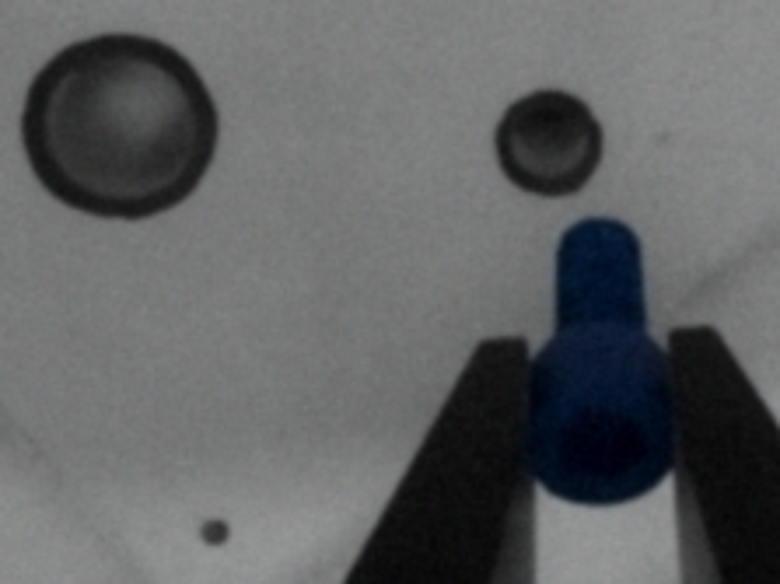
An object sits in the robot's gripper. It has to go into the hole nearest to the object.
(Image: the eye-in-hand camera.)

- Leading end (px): [598, 249]
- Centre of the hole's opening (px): [549, 144]
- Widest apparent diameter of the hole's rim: 75 px
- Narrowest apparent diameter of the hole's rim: 72 px
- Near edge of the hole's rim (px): [548, 107]
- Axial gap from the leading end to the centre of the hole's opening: 31.4 mm
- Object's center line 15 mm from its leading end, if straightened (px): [601, 309]
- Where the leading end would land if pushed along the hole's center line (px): [593, 156]
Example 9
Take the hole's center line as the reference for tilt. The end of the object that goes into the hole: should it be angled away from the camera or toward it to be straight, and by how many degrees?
Away from the camera, 13°
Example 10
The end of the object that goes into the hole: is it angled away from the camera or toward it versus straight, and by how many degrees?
Toward the camera, 13°
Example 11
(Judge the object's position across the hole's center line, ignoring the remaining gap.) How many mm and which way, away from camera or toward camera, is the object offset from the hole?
1.6 mm away from the camera.
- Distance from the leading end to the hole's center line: 5.5 mm
